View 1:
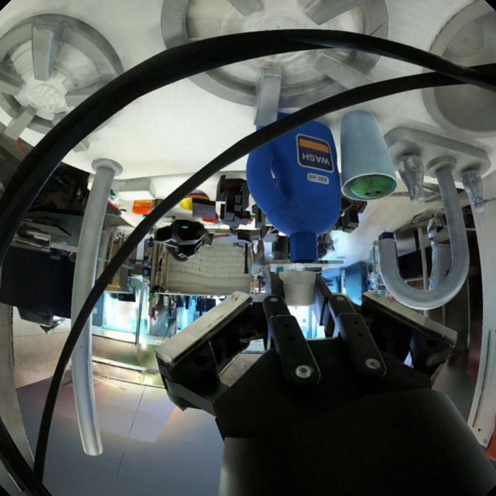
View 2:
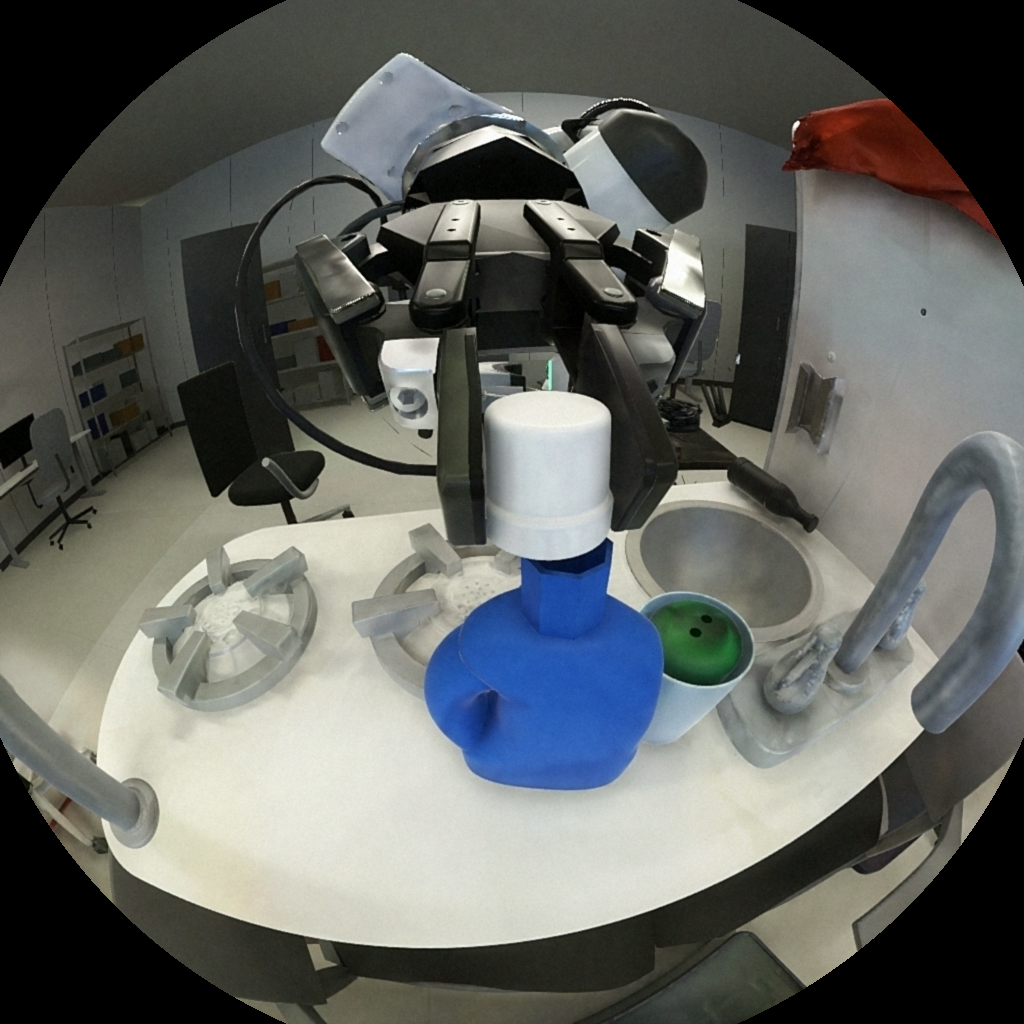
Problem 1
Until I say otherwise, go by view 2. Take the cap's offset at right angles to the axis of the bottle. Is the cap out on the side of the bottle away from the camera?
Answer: No
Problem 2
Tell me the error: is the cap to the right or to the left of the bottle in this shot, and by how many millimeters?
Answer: To the left, 4.8 millimeters
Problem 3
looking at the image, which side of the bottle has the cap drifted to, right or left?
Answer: left
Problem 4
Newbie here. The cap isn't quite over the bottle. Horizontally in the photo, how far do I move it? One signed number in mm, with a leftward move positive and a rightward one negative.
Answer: -4.8 mm
